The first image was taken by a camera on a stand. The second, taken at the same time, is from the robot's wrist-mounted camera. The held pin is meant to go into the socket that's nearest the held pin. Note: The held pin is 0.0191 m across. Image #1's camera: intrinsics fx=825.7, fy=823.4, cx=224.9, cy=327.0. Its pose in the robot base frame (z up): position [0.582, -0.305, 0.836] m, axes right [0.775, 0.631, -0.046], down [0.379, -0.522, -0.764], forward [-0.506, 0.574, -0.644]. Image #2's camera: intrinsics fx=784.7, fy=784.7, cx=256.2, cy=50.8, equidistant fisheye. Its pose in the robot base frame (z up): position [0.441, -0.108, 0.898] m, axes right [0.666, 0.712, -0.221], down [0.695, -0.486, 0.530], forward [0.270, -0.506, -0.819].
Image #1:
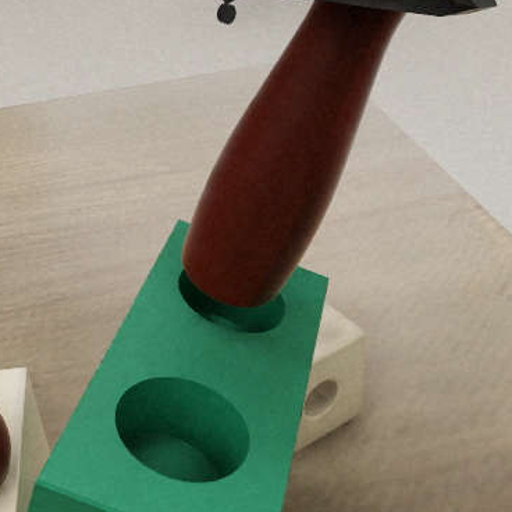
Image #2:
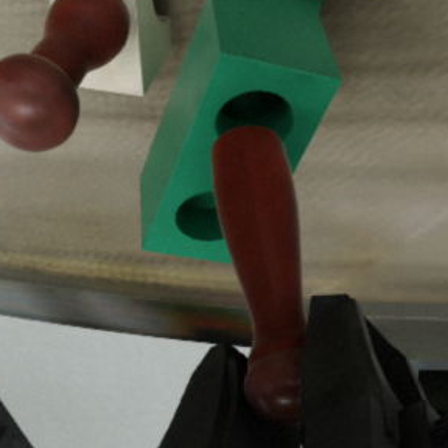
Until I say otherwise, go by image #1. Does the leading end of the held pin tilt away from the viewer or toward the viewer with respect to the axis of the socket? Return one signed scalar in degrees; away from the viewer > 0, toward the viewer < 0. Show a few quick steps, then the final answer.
If it were straight, the held pin would be seen about 57° from end-on
It's seen about 51° from end-on
Its rear end leans 57 - 51 = 6° toward the viewer, so its leading end points away from the viewer
So: 6
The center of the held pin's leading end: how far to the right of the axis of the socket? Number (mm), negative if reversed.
-1.9
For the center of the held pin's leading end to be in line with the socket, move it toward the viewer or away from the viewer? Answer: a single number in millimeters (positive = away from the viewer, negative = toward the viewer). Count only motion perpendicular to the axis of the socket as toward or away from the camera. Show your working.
Image #1: leading end at (230, 271), socket at (232, 294)
Image #2: leading end at (246, 148), socket at (254, 122)
Let g be the gap along the axis, d the offset away from image #1's camera, and s the offset to the right in image #1
s ≈ -1.9 mm
In image #1 it looks 3.6 mm out along the axis: 0.82 g + 0.57 d = 3.6
In image #2 it looks 5.9 mm out along the axis: 0.65 g - 0.66 d + 0.37 s = 5.9
Solving: g = 6.7 mm, d = -3.4 mm
So: 3.4
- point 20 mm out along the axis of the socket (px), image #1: (270, 201)
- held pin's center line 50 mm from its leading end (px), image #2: (280, 326)
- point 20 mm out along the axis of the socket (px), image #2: (265, 177)
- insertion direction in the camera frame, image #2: [-0.13, -0.57, 0.81]
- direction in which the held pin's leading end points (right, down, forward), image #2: [-0.15, -0.66, 0.74]
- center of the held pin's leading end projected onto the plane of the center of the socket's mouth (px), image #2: (243, 130)
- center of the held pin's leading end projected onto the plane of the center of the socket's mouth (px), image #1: (218, 301)
